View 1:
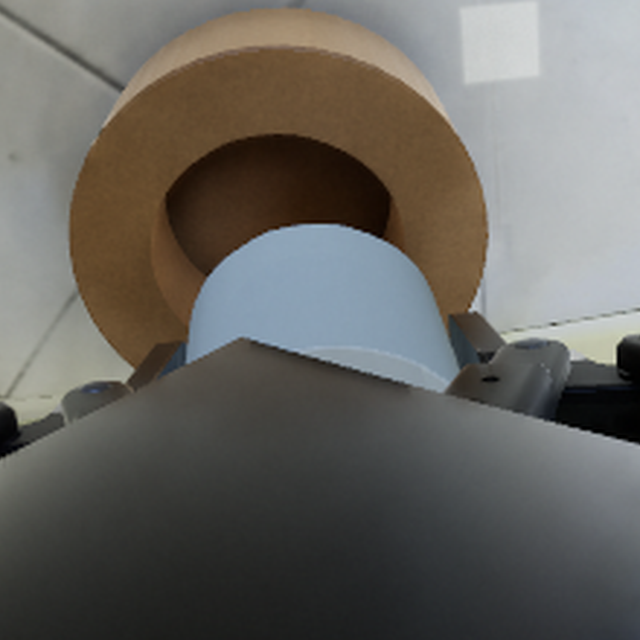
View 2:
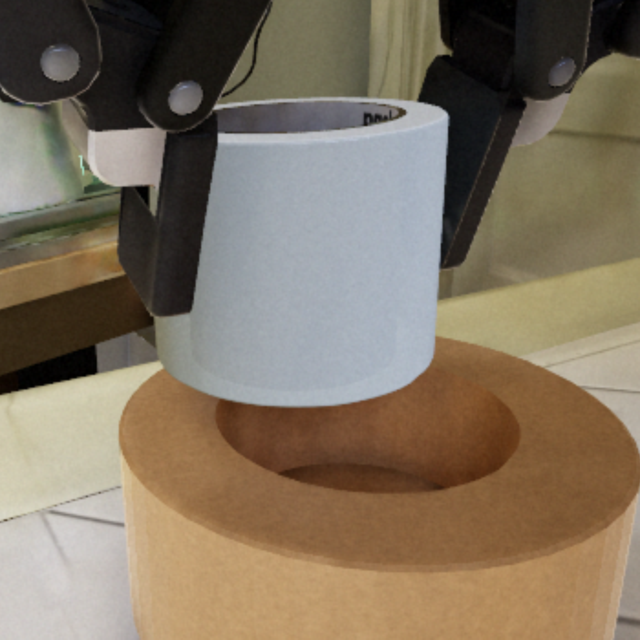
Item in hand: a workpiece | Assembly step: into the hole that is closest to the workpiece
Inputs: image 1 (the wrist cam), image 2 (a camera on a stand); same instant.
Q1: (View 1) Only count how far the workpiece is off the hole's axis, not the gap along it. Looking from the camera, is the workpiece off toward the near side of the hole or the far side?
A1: Far side

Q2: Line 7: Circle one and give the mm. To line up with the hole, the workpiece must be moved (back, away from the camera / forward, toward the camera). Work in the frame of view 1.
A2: Forward, toward the camera, 16.0 mm

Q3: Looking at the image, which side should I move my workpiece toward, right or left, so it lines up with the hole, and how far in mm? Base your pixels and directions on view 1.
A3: Left, 7.7 mm

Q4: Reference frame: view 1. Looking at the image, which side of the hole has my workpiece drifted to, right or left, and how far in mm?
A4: Right, 7.7 mm

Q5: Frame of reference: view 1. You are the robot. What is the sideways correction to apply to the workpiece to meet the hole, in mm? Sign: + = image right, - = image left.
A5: -7.7 mm
